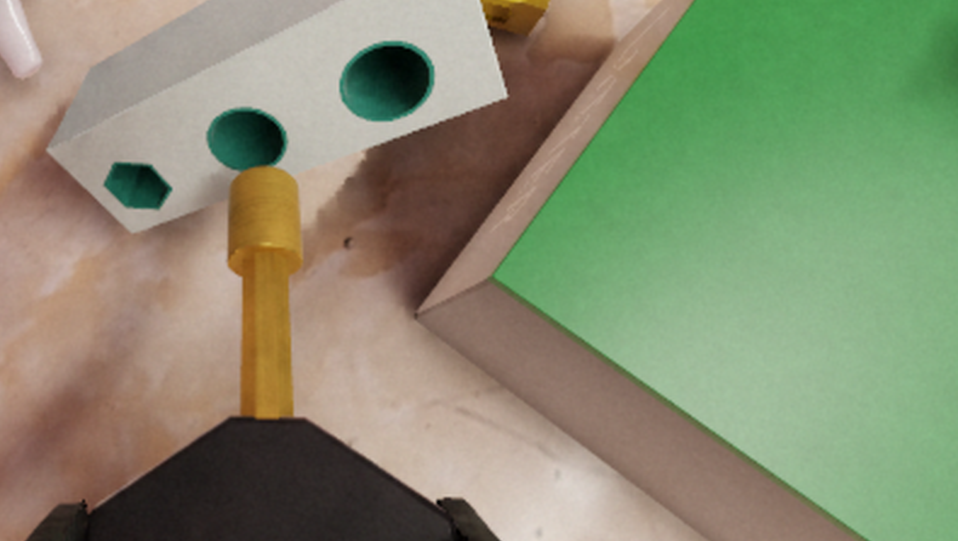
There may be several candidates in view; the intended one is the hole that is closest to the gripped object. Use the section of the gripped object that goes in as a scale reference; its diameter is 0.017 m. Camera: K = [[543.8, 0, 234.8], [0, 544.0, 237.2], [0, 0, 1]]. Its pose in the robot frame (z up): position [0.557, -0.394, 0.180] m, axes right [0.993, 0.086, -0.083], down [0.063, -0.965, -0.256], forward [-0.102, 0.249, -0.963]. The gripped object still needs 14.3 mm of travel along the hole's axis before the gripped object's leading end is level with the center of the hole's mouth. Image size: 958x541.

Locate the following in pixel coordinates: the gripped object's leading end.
[263, 184]
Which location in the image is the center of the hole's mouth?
[246, 141]
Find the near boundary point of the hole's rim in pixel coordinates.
[250, 111]
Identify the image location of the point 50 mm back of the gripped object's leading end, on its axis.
[266, 390]
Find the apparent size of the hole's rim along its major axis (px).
73 px
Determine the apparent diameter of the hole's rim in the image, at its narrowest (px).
58 px
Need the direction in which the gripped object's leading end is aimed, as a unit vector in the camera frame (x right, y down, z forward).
[0.02, -0.86, 0.51]
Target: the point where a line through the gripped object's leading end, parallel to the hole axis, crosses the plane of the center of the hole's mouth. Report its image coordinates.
[268, 147]
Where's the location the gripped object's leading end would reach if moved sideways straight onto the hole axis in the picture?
[241, 178]
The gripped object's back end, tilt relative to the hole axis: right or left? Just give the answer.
Right
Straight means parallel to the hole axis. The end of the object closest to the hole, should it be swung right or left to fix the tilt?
It should be swung right.
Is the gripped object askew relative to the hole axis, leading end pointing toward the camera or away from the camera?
Toward
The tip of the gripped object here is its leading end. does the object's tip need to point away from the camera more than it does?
yes
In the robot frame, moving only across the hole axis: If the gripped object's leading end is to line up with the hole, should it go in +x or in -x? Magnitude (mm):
-x, 6 mm
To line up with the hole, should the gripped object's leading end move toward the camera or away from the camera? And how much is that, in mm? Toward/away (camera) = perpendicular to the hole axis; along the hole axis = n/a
Toward, 1 mm
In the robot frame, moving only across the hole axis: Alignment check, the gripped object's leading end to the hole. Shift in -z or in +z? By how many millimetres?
+z, 1 mm
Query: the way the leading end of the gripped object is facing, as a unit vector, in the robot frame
[-0.09, 0.96, -0.28]
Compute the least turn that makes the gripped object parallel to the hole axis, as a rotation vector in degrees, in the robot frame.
[-11, -2, -5]
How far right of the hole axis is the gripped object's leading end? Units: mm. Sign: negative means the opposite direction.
6
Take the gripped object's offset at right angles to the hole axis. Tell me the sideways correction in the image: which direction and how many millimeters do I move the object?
Left, 6 mm
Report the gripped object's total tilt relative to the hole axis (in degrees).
12°
